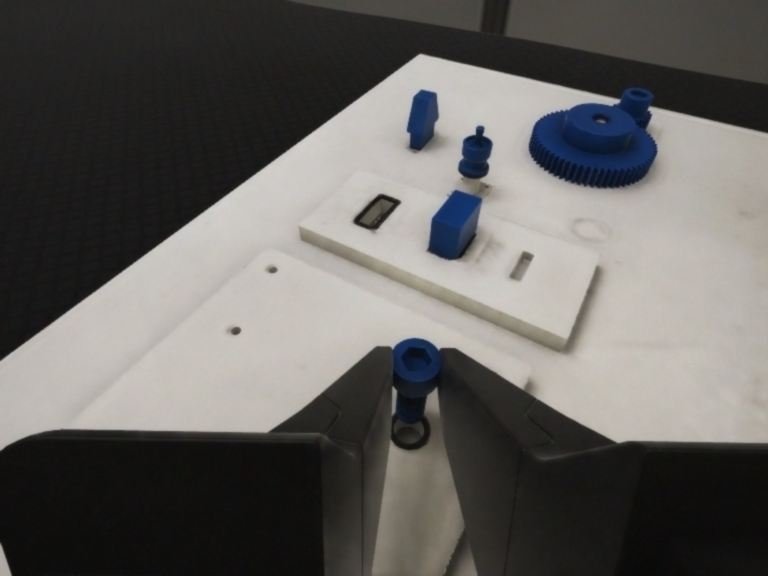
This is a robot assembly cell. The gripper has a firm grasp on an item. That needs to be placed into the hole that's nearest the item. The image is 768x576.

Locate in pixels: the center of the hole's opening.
(408, 428)
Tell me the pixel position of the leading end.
(409, 411)
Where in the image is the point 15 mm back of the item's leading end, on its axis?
(412, 385)
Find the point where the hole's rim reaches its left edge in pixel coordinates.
(393, 426)
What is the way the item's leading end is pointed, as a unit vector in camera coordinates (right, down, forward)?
[-0.01, 0.66, 0.75]
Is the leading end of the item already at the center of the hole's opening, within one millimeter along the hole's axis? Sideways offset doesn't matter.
no
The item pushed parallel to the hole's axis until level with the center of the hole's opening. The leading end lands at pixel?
(409, 418)
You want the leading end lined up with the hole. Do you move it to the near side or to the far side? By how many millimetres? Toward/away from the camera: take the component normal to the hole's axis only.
3.1 mm to the near side
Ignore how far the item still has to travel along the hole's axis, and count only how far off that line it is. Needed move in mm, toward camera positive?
3.1 mm
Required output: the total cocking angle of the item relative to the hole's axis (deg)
1
